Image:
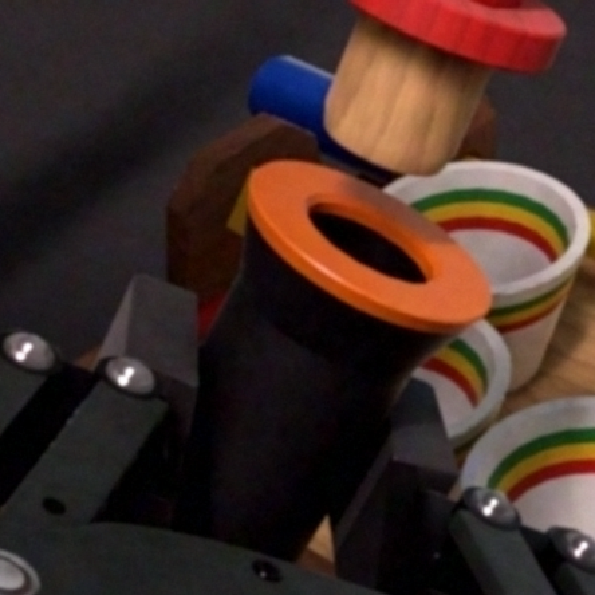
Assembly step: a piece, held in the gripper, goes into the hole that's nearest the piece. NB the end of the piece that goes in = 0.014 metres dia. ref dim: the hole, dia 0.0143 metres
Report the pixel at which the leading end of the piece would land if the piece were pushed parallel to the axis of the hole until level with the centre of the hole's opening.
[343, 217]

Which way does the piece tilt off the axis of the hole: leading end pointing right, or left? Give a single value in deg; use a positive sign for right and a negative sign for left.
+6

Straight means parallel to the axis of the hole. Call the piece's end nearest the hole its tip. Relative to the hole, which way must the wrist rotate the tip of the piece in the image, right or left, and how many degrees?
Left, 6 degrees

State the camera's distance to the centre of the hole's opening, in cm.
19.3 cm

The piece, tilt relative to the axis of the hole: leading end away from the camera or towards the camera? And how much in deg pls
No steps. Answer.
2 degrees towards

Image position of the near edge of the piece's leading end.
[371, 165]

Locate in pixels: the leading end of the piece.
[381, 148]

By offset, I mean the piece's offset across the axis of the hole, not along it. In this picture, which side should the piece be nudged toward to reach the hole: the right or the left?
It should be nudged toward the right.

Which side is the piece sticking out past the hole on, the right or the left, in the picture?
left

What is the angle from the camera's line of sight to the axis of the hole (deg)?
69

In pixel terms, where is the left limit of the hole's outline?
[309, 201]

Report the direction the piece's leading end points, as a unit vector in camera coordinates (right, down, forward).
[-0.36, 0.82, 0.44]

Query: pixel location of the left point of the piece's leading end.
[320, 122]

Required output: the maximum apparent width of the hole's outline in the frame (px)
144

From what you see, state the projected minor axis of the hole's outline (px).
52
